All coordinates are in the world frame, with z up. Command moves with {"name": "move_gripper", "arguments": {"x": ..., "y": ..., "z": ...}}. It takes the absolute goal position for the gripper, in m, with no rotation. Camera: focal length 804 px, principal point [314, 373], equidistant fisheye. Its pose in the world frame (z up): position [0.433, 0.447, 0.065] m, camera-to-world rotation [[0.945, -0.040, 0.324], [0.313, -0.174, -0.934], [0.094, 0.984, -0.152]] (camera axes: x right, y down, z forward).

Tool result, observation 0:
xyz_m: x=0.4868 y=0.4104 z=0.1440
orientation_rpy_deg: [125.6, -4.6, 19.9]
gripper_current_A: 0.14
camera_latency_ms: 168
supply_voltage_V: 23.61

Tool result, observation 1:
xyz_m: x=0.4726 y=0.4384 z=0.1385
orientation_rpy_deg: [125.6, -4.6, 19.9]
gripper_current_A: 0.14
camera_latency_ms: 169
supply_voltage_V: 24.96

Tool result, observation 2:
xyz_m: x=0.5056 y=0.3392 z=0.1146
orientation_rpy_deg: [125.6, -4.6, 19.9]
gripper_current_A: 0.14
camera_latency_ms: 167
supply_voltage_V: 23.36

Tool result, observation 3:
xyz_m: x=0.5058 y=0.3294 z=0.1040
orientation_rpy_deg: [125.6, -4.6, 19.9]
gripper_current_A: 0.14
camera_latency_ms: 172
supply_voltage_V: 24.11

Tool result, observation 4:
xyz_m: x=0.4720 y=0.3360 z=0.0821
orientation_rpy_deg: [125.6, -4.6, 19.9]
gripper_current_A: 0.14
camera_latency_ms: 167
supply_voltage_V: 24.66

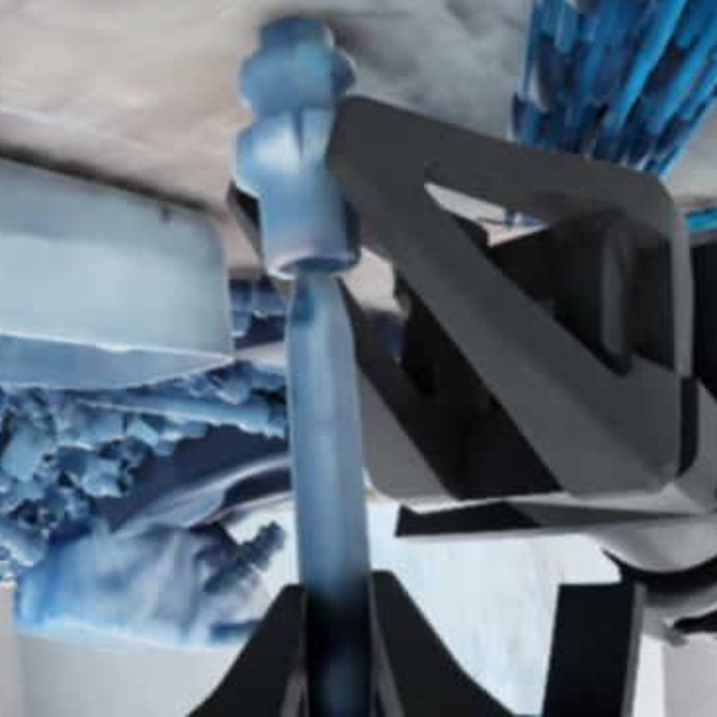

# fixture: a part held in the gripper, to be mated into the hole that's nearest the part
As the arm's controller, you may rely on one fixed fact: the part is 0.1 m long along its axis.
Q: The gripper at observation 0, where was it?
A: x=0.4868 y=0.4104 z=0.1440
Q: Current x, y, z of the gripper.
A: x=0.4720 y=0.3360 z=0.0821
